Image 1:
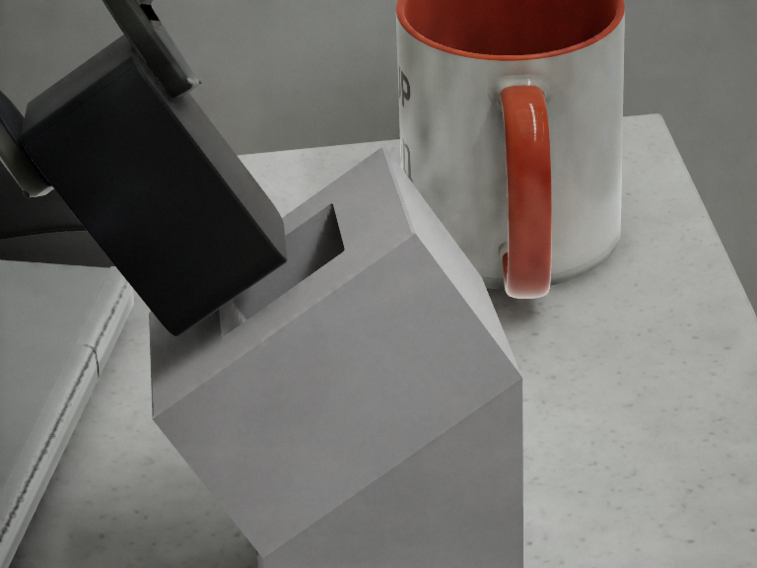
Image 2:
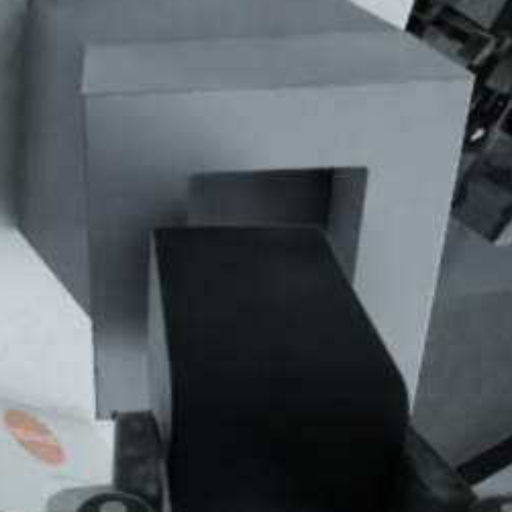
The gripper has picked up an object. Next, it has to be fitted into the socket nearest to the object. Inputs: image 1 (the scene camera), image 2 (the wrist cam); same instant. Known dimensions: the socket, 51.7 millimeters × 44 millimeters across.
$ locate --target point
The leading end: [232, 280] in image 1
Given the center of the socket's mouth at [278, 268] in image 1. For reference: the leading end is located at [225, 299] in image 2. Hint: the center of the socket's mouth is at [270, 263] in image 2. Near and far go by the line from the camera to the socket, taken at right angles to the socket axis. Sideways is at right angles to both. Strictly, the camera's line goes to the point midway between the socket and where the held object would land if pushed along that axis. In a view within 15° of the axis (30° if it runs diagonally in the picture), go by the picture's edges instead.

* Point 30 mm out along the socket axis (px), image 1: [218, 190]
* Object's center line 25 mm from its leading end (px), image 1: [181, 215]
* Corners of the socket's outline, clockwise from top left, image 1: [216, 285], [332, 202], [345, 250], [221, 337]
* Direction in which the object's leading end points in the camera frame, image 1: [0.58, 0.76, 0.29]
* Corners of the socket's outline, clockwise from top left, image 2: [188, 172], [369, 165], [345, 344], [184, 348]
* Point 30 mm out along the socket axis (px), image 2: [293, 321]
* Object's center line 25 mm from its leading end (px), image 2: [239, 351]
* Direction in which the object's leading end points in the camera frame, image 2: [0.05, -0.50, 0.86]
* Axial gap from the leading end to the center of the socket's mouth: 7.0 mm
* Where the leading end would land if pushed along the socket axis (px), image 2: [222, 287]
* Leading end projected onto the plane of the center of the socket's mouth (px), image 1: [246, 298]
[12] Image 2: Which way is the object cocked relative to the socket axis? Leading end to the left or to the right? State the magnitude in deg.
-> 0°
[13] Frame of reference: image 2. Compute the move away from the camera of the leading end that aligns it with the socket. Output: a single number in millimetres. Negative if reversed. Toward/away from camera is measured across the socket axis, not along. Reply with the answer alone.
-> -2.4
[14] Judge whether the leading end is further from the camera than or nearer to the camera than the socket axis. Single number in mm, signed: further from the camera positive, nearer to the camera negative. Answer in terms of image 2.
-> 2.4
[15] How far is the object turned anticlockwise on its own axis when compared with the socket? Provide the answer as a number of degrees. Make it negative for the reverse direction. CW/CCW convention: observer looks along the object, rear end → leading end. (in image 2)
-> -2
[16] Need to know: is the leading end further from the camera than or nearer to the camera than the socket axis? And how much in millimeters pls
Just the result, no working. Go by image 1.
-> 4.8 mm nearer
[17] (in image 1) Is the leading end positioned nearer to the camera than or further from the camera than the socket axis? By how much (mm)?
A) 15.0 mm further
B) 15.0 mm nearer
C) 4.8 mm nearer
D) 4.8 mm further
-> C
